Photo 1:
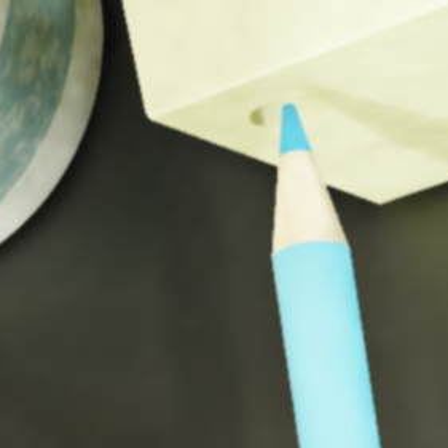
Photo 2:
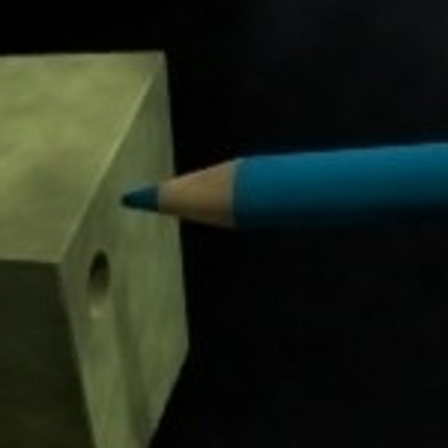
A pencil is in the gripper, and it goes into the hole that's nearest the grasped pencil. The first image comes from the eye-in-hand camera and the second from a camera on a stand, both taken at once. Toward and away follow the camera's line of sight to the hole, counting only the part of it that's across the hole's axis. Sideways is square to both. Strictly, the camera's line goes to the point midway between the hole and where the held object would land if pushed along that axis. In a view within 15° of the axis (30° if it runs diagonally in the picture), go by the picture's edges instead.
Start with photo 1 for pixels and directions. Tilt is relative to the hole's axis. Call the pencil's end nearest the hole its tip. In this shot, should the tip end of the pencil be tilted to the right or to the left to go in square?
It should be tilted to the left.

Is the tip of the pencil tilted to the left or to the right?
The tip is tilted to the right.

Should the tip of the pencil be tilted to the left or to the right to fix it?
The tip should be tilted to the left.

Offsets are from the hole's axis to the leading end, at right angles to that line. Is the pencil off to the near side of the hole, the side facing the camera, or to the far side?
near

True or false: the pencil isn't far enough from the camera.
True

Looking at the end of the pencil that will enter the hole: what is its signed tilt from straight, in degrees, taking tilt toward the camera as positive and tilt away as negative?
-4°
